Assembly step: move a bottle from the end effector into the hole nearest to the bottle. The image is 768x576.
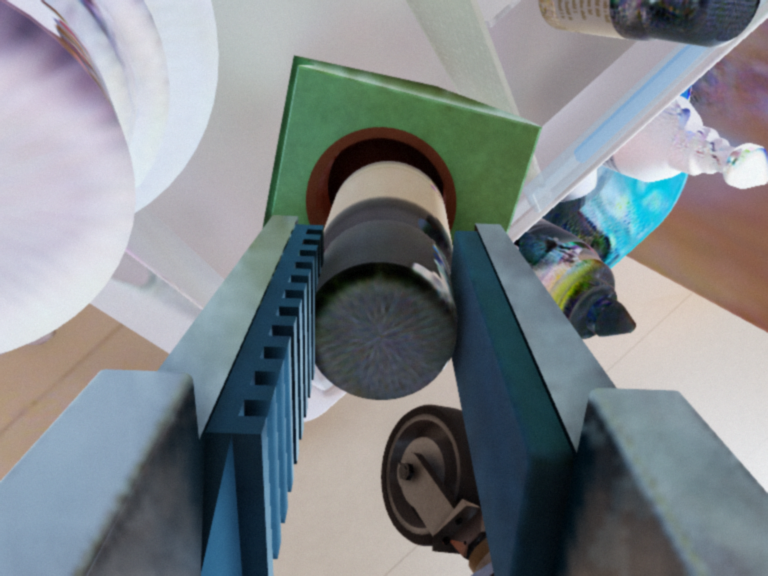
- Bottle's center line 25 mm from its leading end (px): x=386, y=253

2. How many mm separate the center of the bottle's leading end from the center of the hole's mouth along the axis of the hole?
Unclear when looking along the axis: about 0 to 6 mm. A side view would help.
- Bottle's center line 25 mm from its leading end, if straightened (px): x=381, y=248

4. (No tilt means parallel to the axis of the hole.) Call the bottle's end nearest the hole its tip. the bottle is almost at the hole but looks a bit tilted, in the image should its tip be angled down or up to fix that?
its tip should be angled down.

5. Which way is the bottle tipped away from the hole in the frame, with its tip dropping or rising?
rising
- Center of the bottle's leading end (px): x=388, y=216

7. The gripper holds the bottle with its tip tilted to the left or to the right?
The tip is tilted to the left.

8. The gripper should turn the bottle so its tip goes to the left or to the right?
So the tip goes to the right.
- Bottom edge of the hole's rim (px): x=380, y=266
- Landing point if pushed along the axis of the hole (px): x=389, y=213

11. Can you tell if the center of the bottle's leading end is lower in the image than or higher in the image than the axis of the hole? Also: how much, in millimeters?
1.9 mm lower

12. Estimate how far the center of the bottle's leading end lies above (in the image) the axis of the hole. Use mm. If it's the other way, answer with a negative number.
-1.9
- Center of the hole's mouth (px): x=380, y=204
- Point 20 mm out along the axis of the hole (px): x=373, y=227
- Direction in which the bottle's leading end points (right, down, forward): [0.03, -0.38, 0.93]
